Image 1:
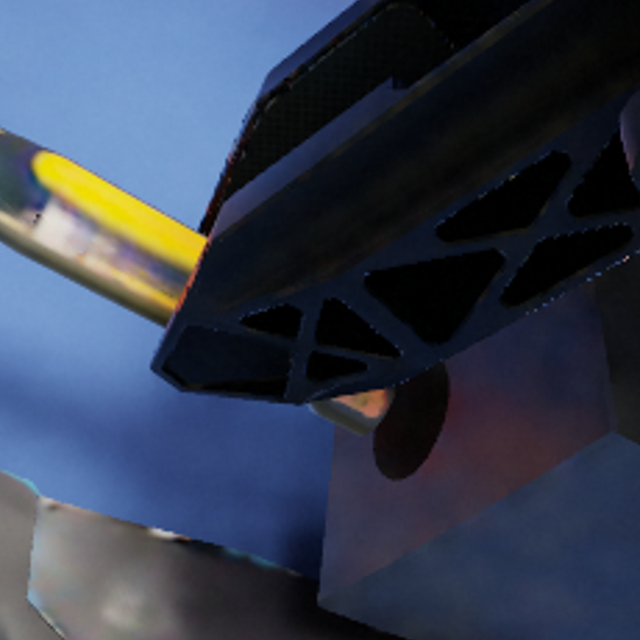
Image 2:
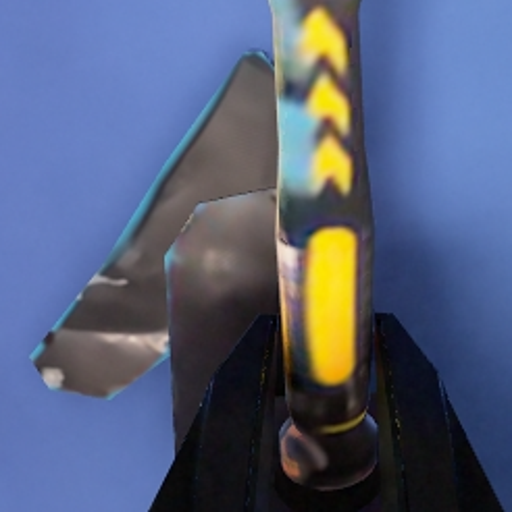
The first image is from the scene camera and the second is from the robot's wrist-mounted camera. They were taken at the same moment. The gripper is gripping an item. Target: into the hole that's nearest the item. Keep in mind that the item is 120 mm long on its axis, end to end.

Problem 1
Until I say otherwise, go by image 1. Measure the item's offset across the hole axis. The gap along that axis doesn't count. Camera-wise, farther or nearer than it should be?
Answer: Nearer
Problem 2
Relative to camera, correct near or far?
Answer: Far
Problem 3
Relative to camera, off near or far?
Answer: Near
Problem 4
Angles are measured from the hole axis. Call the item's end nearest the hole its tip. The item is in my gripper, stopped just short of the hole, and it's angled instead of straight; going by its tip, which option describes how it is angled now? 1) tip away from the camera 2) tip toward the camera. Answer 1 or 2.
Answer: 2
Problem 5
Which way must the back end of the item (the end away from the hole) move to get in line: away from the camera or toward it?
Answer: Toward it
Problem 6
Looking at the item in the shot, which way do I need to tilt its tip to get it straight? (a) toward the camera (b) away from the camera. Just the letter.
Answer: b
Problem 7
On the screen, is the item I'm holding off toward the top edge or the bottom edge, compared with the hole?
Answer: top
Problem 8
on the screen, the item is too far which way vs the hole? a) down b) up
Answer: b
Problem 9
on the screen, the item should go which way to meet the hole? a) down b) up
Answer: a
